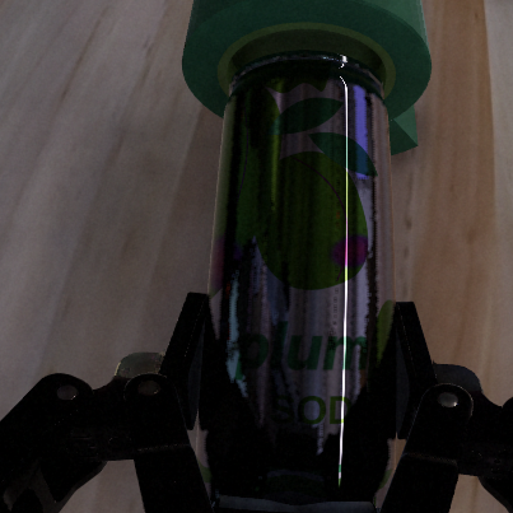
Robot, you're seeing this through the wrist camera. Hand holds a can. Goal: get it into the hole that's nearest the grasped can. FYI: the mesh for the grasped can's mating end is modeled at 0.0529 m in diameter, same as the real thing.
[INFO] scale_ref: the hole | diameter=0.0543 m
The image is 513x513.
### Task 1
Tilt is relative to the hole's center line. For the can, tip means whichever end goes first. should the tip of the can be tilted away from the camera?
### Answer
yes
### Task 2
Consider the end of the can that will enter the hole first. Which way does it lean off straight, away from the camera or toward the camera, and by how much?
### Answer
Toward the camera, 4°
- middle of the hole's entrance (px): (306, 80)
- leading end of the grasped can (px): (306, 92)
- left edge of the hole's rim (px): (226, 78)
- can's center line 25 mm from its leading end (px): (305, 161)
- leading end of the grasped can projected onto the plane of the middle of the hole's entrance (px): (306, 80)
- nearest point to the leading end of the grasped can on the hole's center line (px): (306, 92)
